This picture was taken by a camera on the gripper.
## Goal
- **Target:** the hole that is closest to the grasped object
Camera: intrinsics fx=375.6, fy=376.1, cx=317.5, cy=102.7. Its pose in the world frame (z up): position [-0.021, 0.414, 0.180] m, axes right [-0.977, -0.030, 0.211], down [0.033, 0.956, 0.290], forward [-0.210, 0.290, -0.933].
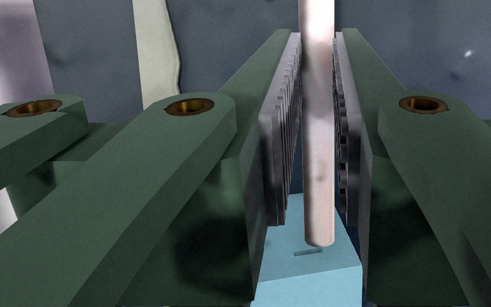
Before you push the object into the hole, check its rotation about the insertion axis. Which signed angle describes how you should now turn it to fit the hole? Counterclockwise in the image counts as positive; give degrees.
+14.0°
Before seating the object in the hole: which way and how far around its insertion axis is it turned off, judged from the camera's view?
clockwise 14.0°
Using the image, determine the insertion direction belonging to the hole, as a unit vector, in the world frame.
[-0.04, 1.00, 0.00]
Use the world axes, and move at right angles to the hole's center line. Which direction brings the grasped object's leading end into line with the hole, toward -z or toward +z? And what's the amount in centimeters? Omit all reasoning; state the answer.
-z, 1.37 cm
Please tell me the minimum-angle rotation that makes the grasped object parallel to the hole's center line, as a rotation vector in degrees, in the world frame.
[-1, 0, 0]
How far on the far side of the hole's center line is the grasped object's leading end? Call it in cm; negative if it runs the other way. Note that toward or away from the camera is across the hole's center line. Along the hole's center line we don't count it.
-1.31
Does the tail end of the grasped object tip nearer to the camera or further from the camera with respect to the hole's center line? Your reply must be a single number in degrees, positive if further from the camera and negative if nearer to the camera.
1.3
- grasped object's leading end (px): [319, 246]
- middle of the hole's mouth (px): [308, 252]
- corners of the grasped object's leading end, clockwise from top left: [307, 245], [332, 245], [332, 248], [307, 247]
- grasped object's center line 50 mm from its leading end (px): [317, 122]
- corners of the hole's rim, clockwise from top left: [292, 252], [321, 247], [323, 252], [293, 256]
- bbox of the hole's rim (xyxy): [292, 247, 323, 256]
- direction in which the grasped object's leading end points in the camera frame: [0.01, 0.96, 0.28]
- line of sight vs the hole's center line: 51.0°
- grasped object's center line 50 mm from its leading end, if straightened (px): [318, 123]
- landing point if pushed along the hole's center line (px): [319, 274]
